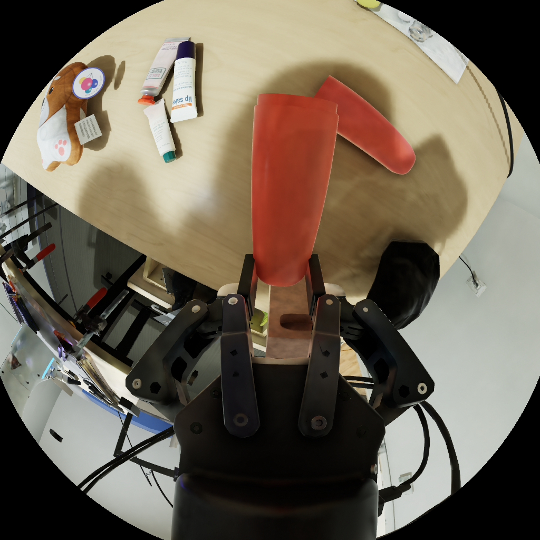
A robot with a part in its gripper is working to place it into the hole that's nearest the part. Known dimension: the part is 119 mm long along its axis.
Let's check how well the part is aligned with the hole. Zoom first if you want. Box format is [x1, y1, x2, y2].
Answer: [170, 100, 450, 380]
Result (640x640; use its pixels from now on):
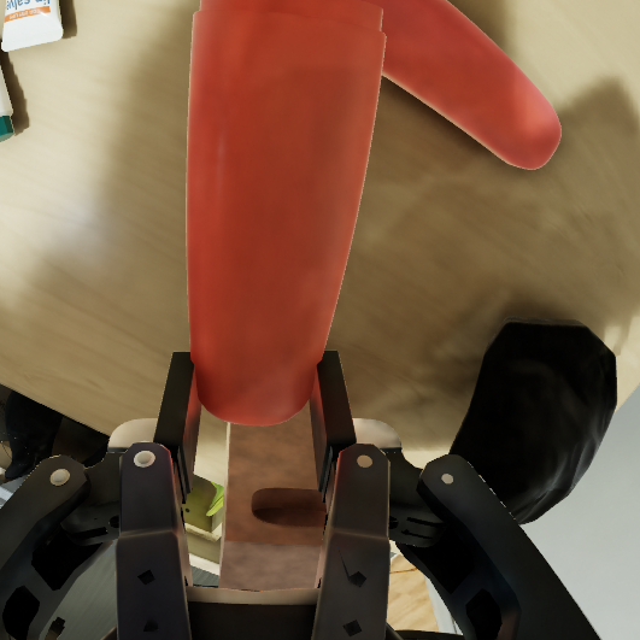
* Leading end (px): [249, 417]
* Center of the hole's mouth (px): [301, 506]
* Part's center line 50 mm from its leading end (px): [266, 269]
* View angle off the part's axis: 49.7°
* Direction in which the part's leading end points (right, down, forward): [-0.06, 0.80, 0.60]
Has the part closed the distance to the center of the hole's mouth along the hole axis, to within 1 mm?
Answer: No
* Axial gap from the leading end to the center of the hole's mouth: 27.9 mm
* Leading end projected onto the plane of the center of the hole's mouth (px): [240, 479]
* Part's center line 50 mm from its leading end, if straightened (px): [269, 265]
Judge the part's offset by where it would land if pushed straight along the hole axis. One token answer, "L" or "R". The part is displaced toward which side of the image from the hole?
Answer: L
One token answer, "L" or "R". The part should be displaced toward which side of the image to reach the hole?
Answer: R
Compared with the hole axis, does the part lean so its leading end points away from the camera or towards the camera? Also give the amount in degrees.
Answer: Away, 4.0°
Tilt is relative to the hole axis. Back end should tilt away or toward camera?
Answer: away
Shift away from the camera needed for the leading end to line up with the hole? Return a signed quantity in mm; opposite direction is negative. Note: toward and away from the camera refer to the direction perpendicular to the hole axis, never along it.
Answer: -7.1
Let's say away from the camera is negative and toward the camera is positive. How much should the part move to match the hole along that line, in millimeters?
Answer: +7.1 mm
